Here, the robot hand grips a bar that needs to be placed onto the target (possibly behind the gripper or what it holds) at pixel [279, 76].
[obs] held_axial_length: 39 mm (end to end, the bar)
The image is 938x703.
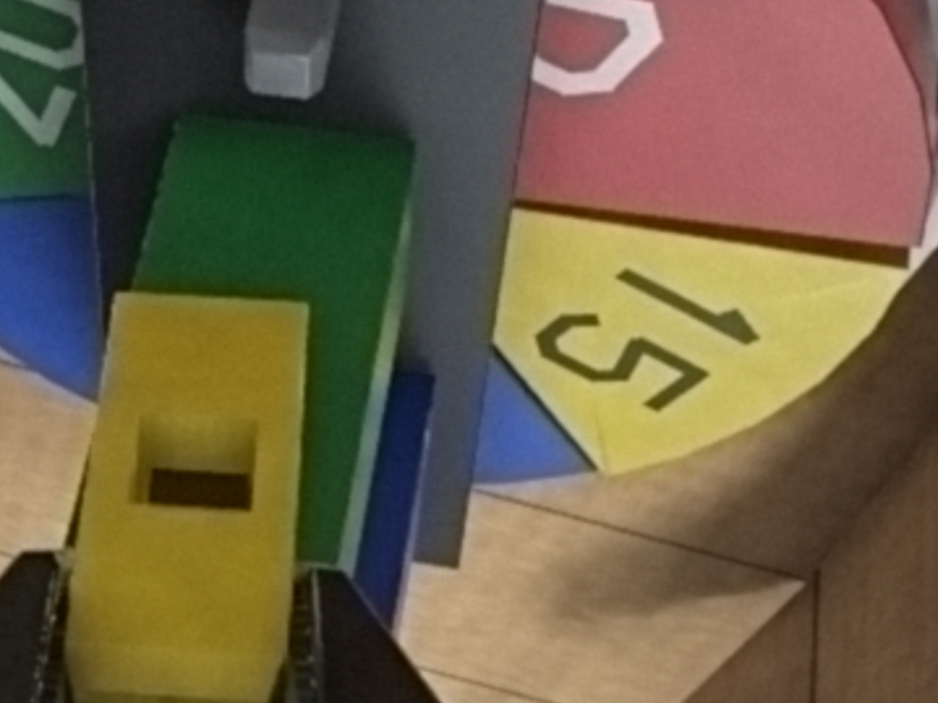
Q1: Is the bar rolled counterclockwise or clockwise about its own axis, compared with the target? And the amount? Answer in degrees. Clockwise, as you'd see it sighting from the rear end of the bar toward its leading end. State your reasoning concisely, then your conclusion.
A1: Across its leading end, its midline runs from (115, 363) to (303, 374)
Matched to the target, that would run from (115, 363) to (303, 374)
So it's rolled about 0°
Answer: 0 degrees
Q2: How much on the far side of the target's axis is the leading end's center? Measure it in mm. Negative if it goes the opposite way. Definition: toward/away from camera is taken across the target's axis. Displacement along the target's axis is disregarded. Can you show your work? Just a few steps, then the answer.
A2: Leading end at (208, 369), target at (279, 76)
Gap along the axis ≈ 30.8 mm
Pushed straight on, it lands at (279, 71)
Its miss has a component of 4.3 px closer to the camera
Scale that way ≈ 8.41 px/mm
Offset = 4.3 / 8.41 = 0.5 mm
Answer: -0.5
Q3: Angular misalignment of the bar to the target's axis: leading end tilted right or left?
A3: left
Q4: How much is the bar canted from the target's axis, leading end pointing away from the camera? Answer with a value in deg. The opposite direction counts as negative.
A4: 15
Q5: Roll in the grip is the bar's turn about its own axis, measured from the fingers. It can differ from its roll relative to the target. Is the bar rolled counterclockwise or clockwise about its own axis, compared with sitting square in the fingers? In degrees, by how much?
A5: 1 degree counterclockwise
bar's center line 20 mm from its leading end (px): (189, 554)
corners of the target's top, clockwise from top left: (245, 47), (315, 55), (313, 104), (244, 96)
